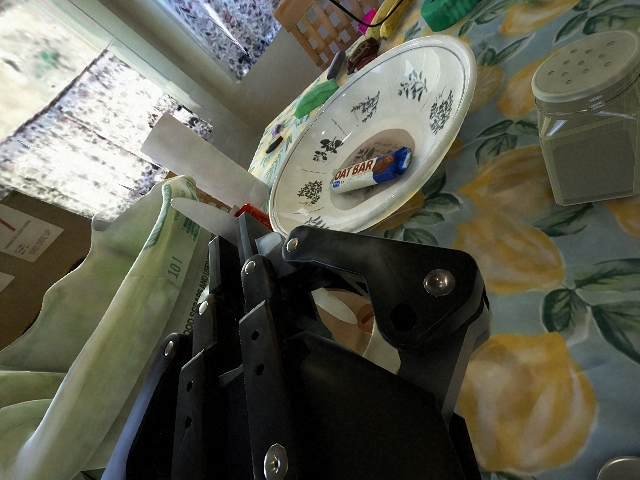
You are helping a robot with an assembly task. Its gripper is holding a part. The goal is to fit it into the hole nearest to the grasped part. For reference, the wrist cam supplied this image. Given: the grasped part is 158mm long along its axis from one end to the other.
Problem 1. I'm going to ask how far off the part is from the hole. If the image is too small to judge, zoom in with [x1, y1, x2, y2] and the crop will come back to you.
[300, 270, 400, 370]
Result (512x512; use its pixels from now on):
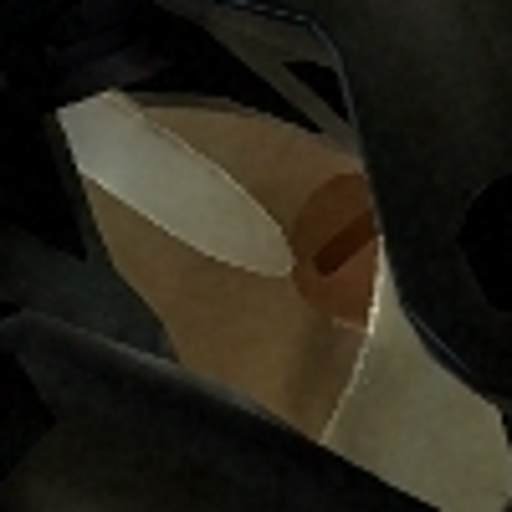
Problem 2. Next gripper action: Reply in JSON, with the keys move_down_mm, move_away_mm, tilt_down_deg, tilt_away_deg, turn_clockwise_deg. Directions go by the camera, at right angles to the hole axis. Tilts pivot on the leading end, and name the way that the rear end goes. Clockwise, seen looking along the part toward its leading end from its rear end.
{"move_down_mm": -7.4, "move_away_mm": -5.4, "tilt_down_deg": 7, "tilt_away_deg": 4, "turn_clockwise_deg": 0}
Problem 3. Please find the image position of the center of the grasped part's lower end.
(288, 268)
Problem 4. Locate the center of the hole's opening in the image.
(347, 243)
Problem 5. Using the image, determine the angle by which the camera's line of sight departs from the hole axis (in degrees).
38
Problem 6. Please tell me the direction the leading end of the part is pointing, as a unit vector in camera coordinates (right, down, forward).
[0.58, 0.55, 0.59]
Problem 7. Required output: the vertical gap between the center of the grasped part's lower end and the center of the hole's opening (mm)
4.4
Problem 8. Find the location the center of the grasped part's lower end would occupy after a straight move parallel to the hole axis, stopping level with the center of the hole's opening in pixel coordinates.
(304, 275)
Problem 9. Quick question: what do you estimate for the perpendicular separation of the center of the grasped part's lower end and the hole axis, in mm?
9.2
